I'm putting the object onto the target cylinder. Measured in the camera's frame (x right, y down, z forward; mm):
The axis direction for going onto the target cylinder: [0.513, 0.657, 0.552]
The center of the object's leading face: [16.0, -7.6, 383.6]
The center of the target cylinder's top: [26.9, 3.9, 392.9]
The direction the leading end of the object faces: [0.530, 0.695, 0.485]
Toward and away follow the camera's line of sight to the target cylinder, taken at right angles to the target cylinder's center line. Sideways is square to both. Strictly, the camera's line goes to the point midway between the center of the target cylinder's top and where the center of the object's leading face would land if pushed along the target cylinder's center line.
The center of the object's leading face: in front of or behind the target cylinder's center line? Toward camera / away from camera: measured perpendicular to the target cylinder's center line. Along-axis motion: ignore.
behind

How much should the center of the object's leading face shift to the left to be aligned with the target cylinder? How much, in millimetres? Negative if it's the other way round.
-2

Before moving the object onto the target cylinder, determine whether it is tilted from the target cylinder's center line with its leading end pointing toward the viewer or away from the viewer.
toward
